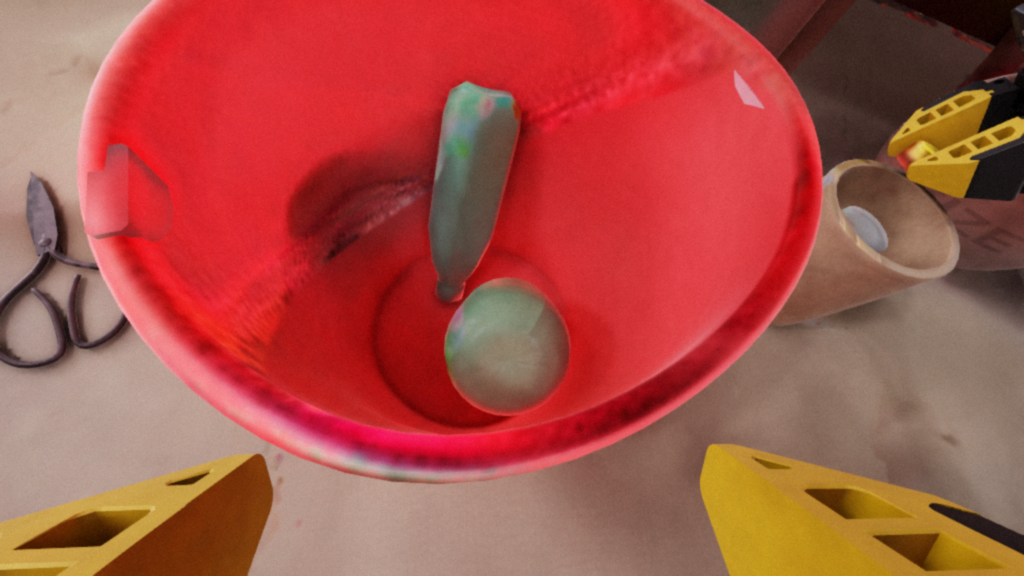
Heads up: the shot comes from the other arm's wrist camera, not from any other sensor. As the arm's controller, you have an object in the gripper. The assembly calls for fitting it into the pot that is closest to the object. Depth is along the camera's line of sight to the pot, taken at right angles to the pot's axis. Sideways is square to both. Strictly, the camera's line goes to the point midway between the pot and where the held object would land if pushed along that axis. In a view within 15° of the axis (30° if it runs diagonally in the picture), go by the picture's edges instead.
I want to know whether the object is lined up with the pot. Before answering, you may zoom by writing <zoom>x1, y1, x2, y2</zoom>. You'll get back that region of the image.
<zoom>760, 60, 1020, 320</zoom>
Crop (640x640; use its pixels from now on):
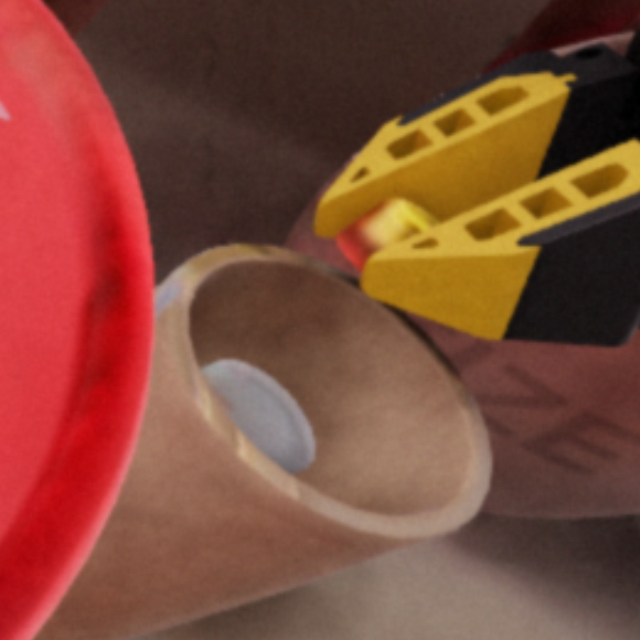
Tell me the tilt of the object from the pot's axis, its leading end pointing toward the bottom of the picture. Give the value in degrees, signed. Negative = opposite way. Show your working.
Leading end at (372,263)
10 mm back along its center line: (404,242)
If it were straight, that would be at (403,244)
The difference has a component of 0.8 px toward the top of the picture
At about 3.12 px/mm, that's 0.8 / 3.12 = 0.3 mm
Its back end leans asin(0.3 / 10) = 2° that way, so its leading end points toward the bottom of the picture
Answer: 2
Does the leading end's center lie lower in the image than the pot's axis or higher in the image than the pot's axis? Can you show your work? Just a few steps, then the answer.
Leading end at (372,263), pot at (330,379)
Gap along the axis ≈ 28.6 mm
Pushed straight in, it lands at (291,314)
Its miss has a component of 77.8 px toward the top of the picture
Scale that way ≈ 2.88 px/mm
Offset = 77.8 / 2.88 = 27.0 mm
Answer: higher
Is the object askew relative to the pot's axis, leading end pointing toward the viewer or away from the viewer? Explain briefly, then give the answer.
If it were straight, the object would be seen about 65° from end-on
It's seen about 77° from end-on
Its back end leans 77 - 65 = 12° away from the viewer, so its leading end points toward the viewer
Answer: toward
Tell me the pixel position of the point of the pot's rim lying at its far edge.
(409,330)
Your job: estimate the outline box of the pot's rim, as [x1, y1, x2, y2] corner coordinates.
[189, 258, 473, 515]
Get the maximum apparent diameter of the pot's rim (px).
333
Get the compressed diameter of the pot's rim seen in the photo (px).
186
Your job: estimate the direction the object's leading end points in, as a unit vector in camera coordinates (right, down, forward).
[-0.33, 0.50, 0.80]
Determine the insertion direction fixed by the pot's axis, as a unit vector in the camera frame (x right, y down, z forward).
[-0.16, 0.40, 0.90]
